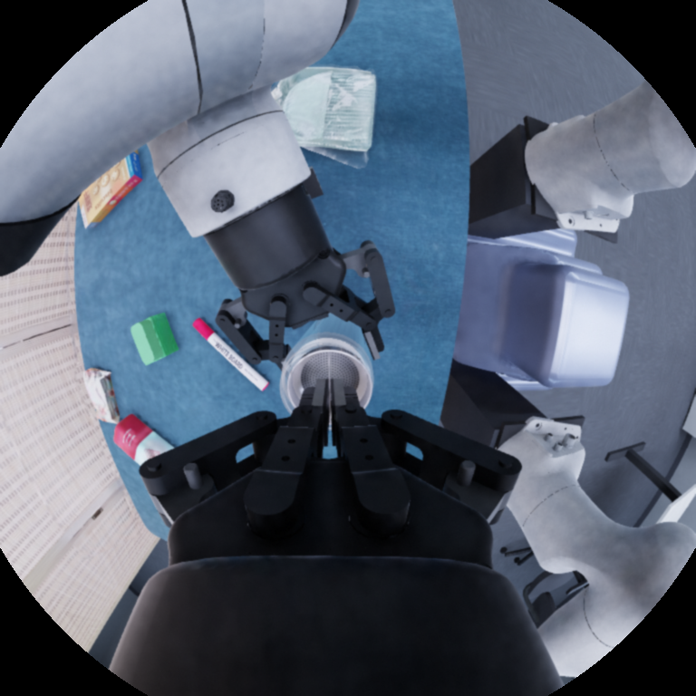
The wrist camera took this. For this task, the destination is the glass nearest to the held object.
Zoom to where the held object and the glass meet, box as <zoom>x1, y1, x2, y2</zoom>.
<zoom>240, 240, 440, 440</zoom>
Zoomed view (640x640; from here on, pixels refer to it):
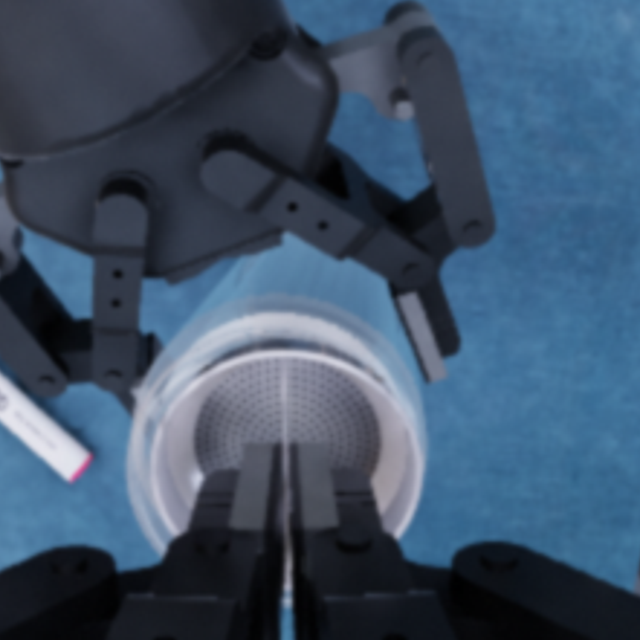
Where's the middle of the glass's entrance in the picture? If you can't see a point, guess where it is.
[266, 487]
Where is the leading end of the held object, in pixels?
[287, 444]
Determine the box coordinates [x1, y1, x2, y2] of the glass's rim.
[139, 364, 397, 597]
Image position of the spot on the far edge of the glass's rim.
[237, 593]
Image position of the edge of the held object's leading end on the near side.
[314, 348]
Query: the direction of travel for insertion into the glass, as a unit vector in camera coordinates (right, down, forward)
[0.04, -0.27, 0.96]
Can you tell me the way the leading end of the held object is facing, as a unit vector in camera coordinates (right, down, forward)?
[-0.04, -0.34, 0.94]
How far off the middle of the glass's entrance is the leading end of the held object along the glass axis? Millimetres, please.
6 mm
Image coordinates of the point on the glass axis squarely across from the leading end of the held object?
[262, 499]
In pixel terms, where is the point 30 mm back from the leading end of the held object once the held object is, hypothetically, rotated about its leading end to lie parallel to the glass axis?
[269, 511]
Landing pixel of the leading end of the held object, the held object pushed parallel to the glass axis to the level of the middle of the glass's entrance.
[290, 433]
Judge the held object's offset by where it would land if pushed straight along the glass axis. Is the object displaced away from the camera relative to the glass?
No
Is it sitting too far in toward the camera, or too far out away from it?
Too far in toward the camera
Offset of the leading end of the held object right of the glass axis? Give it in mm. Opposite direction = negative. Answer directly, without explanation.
2
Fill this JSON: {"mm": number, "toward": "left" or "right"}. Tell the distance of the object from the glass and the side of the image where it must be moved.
{"mm": 2, "toward": "left"}
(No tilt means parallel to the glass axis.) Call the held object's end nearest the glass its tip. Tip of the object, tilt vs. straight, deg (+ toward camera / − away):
3°
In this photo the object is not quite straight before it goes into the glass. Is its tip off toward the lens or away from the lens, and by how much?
Toward the lens, 3°
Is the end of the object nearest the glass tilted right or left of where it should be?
left
